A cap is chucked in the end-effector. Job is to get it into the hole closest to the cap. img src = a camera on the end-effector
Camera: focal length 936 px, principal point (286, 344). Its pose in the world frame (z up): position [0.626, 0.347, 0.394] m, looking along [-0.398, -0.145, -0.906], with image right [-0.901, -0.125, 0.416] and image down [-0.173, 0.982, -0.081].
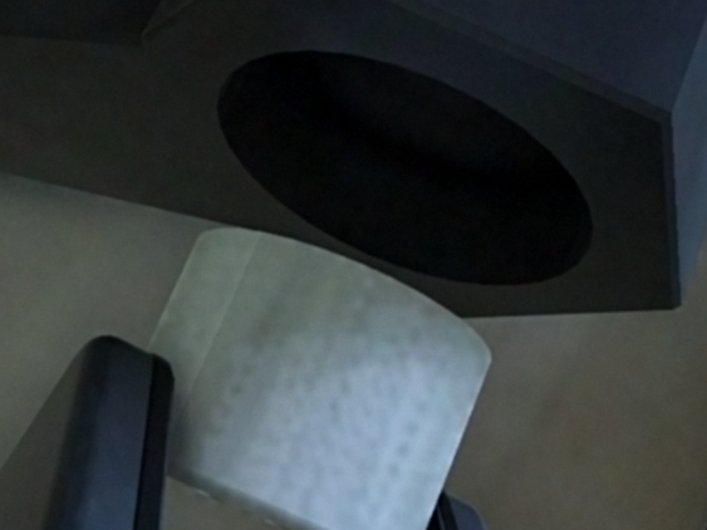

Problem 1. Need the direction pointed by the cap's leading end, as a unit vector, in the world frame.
[-0.27, -0.96, 0.07]
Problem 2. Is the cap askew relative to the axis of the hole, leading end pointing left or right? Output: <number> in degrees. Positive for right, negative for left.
-1
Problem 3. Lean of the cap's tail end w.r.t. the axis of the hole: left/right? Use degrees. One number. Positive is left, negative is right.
-1
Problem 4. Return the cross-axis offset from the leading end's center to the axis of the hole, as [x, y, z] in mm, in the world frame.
[3.2, -1.1, 8.5]
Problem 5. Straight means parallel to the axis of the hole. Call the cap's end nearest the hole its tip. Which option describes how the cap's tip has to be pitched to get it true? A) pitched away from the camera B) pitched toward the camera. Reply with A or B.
A
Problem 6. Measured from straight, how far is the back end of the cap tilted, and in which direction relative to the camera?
4°, away from the camera
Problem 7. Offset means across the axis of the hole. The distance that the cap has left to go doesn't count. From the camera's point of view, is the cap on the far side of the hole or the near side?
The far side
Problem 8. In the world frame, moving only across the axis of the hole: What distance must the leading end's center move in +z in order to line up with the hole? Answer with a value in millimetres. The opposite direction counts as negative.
8
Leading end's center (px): (340, 305)
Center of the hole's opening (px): (395, 184)
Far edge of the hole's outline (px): (365, 253)
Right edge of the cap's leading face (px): (485, 367)
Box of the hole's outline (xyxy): [217, 50, 592, 285]
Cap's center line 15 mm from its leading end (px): (269, 473)
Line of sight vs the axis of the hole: 63°
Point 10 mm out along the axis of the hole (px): (344, 299)
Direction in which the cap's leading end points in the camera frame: [0.39, -0.90, 0.19]
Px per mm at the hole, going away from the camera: 6.1
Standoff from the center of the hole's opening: 7 mm
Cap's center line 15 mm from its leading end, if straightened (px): (267, 470)
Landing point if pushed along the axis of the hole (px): (374, 229)
